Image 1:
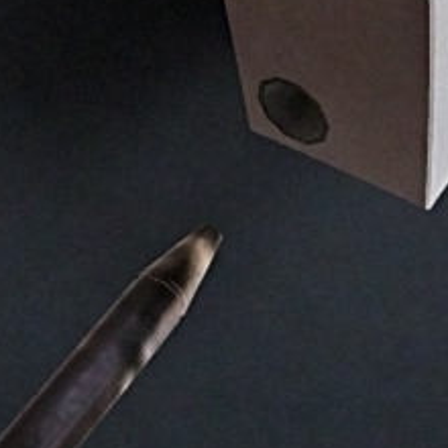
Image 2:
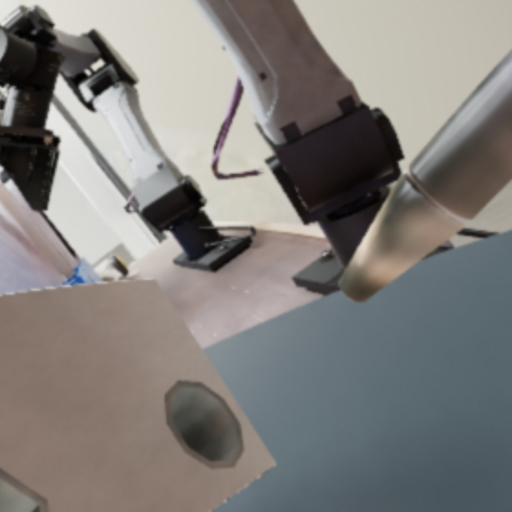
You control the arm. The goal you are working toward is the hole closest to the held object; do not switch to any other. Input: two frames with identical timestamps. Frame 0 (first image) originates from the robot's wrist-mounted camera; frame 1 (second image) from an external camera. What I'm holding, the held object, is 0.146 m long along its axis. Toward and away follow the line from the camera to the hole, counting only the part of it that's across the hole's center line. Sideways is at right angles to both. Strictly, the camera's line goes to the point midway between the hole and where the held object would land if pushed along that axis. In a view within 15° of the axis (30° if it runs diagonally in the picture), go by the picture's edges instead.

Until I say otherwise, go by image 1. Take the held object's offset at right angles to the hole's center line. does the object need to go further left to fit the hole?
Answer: yes
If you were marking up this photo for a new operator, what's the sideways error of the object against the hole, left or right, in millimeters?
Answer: Right, 3.4 mm
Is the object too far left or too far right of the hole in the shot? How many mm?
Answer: Right, 3.4 mm
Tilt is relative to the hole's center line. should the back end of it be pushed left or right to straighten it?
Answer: left
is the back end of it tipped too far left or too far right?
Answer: right
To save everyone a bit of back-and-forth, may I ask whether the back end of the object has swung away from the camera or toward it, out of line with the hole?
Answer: Toward
